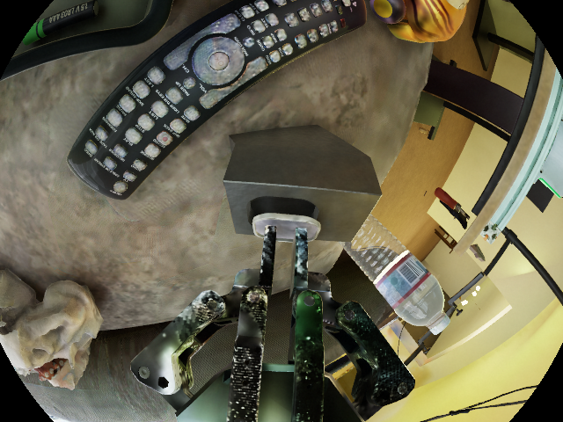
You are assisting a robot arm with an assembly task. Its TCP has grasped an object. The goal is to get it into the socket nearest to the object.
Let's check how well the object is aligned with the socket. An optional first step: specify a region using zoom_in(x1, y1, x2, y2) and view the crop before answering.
zoom_in(200, 150, 350, 300)
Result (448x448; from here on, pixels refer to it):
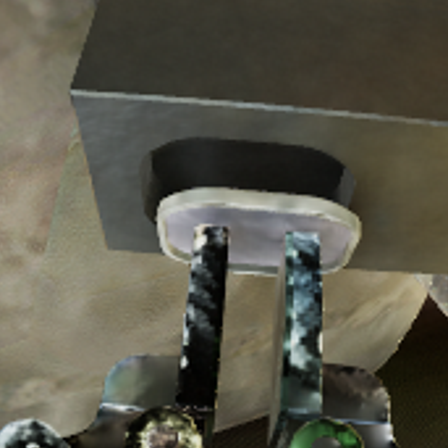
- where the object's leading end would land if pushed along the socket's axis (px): (258, 216)
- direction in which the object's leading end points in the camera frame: [0.08, -0.88, 0.47]
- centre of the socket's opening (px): (244, 199)

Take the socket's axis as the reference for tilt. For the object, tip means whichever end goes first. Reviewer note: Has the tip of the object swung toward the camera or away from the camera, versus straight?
The tip has swung 8° toward the camera.

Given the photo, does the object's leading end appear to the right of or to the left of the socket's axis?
right

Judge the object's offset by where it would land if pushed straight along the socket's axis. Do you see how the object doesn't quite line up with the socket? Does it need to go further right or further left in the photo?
It needs to go further left.

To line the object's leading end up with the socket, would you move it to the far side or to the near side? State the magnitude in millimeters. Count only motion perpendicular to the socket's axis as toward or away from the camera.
5.8 mm to the near side

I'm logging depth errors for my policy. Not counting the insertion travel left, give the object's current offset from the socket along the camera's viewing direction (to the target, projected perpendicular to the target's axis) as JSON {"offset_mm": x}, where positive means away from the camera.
{"offset_mm": 5.8}
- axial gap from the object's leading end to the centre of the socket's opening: 3.2 mm
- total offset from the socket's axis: 6.5 mm
